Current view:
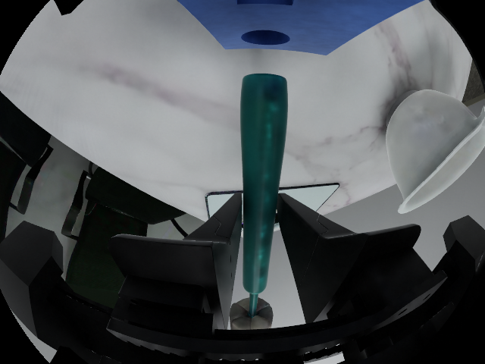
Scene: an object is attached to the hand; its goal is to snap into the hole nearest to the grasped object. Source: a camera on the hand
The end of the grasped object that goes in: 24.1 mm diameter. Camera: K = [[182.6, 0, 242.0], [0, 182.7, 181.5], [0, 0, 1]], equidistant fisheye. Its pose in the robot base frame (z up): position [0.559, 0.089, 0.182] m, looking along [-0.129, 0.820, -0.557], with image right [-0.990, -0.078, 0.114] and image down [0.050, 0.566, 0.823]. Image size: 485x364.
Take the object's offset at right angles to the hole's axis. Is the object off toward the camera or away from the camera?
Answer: toward the camera

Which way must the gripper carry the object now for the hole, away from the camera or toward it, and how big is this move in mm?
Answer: Away from the camera, 12.2 mm.

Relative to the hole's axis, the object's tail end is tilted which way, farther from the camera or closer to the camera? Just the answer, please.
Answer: Closer

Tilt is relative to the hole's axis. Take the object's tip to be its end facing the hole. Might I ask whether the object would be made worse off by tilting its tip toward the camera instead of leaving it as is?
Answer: No

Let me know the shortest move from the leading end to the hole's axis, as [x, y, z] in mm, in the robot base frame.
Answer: [-3.3, 5.8, -10.2]

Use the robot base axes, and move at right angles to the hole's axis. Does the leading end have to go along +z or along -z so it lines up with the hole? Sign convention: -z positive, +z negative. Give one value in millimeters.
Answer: 10.2

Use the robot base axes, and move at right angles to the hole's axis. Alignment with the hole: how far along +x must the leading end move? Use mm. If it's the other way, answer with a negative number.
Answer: -3.3
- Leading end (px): [264, 76]
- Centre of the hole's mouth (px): [265, 38]
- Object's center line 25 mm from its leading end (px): [263, 125]
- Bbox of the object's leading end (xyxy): [242, 72, 286, 80]
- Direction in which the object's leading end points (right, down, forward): [0.00, -0.93, -0.37]
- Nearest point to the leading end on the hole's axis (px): [265, 79]
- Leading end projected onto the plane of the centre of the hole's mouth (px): [265, 31]
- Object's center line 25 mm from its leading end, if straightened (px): [263, 124]
